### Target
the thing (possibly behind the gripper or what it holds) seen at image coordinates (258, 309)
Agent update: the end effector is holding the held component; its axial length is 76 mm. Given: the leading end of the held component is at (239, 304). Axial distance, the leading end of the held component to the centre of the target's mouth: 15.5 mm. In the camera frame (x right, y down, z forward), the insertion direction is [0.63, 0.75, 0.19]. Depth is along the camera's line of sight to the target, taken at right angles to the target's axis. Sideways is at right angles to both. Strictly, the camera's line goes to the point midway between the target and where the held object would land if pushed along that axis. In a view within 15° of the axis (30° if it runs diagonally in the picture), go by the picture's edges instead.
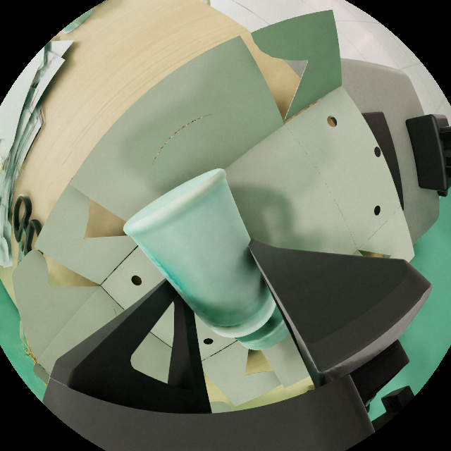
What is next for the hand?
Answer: Swing the held component's rear end 8.5° left and 14.0° farther from the camera, pivoting on its leading end. Shift the held component 6 mm right and 2 mm farther from the camera. Then push it straight in.

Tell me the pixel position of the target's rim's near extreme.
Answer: (277, 325)

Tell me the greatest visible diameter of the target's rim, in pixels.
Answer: 70

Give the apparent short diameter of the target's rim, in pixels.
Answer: 43

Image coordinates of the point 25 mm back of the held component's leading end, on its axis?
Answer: (222, 278)

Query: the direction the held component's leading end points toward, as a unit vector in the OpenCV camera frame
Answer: [0.43, 0.82, 0.38]

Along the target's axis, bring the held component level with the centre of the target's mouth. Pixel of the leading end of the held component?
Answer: (253, 317)
